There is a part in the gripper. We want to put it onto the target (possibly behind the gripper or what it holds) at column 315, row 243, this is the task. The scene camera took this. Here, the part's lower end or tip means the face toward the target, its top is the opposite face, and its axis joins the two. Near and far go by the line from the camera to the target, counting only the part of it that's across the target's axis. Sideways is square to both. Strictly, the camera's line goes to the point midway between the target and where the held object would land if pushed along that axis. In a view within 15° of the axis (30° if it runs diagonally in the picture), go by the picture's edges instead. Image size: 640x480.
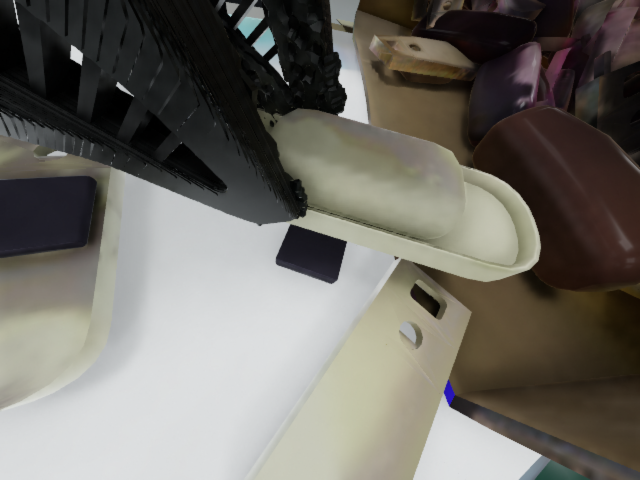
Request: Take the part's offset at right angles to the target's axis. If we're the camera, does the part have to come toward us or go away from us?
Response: toward us

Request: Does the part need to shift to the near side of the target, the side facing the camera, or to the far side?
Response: near

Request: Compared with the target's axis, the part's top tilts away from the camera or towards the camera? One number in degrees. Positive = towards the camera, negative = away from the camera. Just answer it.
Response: 0

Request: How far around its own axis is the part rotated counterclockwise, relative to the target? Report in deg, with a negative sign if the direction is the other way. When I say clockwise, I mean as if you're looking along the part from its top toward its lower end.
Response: -1

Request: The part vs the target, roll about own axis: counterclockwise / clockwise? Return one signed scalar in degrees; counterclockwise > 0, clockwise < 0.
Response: -1

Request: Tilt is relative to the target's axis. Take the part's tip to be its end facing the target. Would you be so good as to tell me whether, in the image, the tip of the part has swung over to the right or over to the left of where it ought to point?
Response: It has swung 7° over to the right.

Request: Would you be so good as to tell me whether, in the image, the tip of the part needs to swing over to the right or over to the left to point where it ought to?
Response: It needs to swing 7° over to the left.

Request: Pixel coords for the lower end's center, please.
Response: x=332, y=187

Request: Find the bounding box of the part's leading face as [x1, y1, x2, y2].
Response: [165, 117, 509, 280]

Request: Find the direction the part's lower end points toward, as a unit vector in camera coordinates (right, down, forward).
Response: [-0.10, 0.47, 0.87]

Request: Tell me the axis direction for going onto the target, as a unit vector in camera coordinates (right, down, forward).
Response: [-0.22, 0.42, 0.88]

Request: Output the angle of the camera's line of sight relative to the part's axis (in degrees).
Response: 44 degrees

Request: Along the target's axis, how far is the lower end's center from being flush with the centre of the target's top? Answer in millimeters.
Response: 30.0 mm

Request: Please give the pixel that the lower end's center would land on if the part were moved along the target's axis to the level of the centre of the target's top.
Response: x=313, y=232

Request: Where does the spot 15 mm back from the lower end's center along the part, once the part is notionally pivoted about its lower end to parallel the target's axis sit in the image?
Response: x=349, y=146
